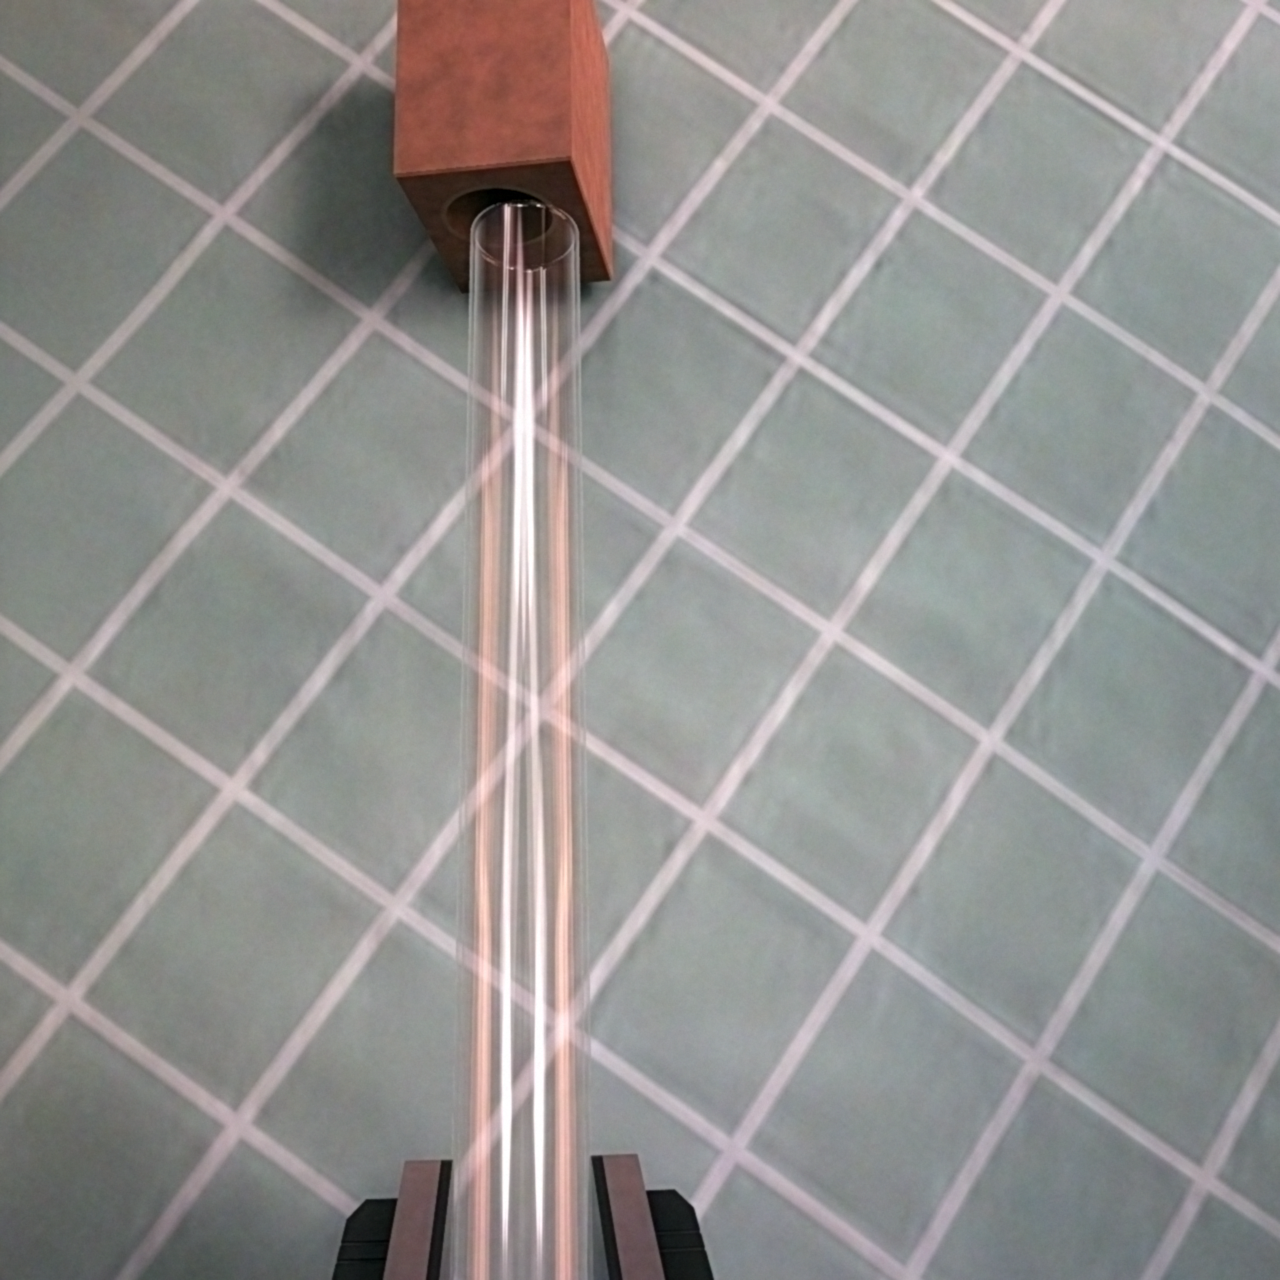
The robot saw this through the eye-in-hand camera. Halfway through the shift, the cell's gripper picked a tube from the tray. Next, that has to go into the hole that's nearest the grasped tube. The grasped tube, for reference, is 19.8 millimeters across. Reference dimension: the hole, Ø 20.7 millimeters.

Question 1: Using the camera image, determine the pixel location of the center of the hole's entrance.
(499, 217)

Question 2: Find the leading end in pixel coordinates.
(525, 234)

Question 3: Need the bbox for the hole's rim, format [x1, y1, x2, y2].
[446, 188, 552, 244]

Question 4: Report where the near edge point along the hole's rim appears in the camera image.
(499, 188)

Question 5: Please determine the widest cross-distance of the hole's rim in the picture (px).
107 px

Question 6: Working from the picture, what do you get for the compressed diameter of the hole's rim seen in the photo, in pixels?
56 px

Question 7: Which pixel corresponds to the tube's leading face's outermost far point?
(524, 267)

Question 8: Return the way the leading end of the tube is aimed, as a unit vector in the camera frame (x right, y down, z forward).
[-0.03, -0.93, 0.36]

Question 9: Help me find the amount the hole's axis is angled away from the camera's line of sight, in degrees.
59.7°

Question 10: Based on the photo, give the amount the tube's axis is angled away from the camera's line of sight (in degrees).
52.0°

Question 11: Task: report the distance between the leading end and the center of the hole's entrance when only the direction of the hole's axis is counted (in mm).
11 mm

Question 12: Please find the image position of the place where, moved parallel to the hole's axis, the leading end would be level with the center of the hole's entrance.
(524, 182)

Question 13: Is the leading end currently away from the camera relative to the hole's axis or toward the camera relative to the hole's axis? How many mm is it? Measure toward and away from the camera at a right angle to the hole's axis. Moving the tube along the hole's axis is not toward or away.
toward, 12 mm

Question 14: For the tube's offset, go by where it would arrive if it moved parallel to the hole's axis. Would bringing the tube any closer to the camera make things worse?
Yes

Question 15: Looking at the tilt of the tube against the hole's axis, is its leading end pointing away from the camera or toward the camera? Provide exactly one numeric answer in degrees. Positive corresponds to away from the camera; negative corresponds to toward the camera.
8.3

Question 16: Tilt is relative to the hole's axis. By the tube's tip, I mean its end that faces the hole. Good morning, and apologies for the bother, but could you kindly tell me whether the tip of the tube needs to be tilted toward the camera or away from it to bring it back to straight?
Toward

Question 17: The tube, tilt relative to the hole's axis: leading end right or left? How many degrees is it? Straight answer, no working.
right, 0.3°
